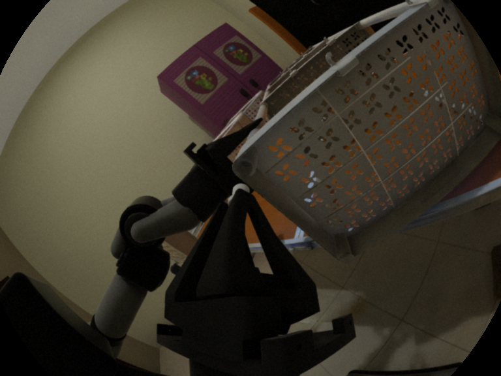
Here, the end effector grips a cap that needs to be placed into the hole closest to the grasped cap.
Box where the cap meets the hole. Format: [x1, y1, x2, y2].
[180, 130, 280, 230]
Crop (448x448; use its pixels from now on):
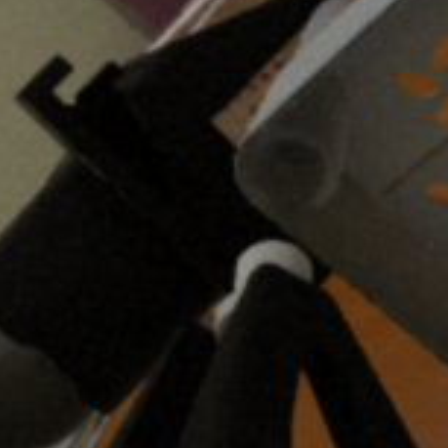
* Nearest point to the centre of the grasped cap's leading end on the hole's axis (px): (275, 220)
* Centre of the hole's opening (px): (289, 172)

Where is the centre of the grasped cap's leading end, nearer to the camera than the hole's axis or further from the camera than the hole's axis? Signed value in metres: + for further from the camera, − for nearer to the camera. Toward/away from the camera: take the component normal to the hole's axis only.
0.0089

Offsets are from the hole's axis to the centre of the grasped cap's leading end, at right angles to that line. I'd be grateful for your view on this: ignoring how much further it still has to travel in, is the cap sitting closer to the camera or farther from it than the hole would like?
farther
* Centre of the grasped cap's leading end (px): (274, 264)
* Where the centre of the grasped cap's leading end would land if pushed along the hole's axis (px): (287, 214)
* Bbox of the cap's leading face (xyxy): [237, 238, 311, 288]

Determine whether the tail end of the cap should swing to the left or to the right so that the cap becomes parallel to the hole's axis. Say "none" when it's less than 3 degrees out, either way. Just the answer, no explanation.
Left
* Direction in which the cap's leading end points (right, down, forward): [-0.01, -0.74, 0.67]

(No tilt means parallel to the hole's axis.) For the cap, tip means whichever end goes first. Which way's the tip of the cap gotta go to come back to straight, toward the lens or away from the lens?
Away

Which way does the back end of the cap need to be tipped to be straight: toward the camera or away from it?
The back end needs to be tipped toward the camera.
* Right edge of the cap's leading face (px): (310, 269)
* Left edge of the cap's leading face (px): (237, 259)
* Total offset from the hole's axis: 0.0091 m
